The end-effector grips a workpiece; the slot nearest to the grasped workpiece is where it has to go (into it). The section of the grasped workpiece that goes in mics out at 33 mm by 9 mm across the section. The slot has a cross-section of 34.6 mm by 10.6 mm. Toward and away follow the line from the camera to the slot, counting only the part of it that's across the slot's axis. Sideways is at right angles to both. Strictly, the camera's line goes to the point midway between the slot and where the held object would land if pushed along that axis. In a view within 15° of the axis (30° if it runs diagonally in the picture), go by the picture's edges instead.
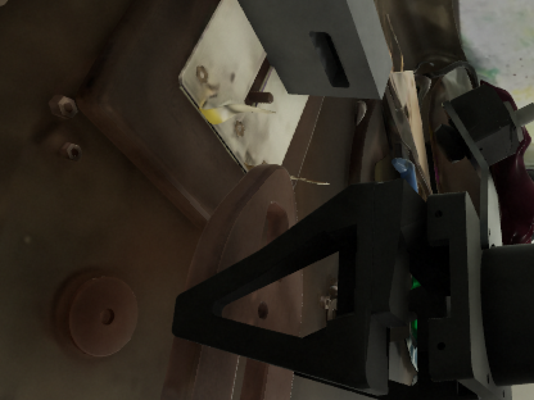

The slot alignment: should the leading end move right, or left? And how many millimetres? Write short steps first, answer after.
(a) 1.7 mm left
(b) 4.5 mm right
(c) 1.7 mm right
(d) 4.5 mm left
Leading end at [276, 167], slot at [330, 61]
Gap along the axis ≈ 75.6 mm
Pushed straight in, it lands at [321, 57]
Its miss has a component of 10.0 px left
Scale that way ≈ 2.22 px/mm
Offset = 10.0 / 2.22 = 4.5 mm
Answer: b
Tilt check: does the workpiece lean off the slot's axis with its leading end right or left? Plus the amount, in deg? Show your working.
Leading end at [276, 167]
50 mm back along its center line: [258, 270]
If it were straight, that would be at [239, 261]
The difference has a component of 21.4 px right
At about 2.78 px/mm, that's 21.4 / 2.78 = 7.7 mm
Its tail end leans asin(7.7 / 50) = 9° that way, so its leading end points left
Answer: Left, 9°
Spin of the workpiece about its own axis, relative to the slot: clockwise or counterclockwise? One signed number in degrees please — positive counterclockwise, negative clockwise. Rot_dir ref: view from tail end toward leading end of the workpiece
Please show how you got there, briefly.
Across its leading end, its midline runs from [266, 167] to [286, 167]
Matched to the slot, that would run from [266, 167] to [286, 167]
So it's rolled about 0°
Answer: 0
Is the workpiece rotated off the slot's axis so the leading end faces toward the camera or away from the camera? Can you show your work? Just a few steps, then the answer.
Leading end at [276, 167]
50 mm back along its center line: [258, 270]
If it were straight, that would be at [239, 261]
The difference has a component of 4.9 px away from the camera
At about 1.05 px/mm, that's 4.9 / 1.05 = 4.7 mm
Its tail end leans asin(4.7 / 50) = 5° that way, so its leading end points toward the camera
Answer: Toward
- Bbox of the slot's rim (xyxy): [307, 31, 351, 88]
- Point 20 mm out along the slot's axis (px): [320, 87]
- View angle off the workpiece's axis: 61°
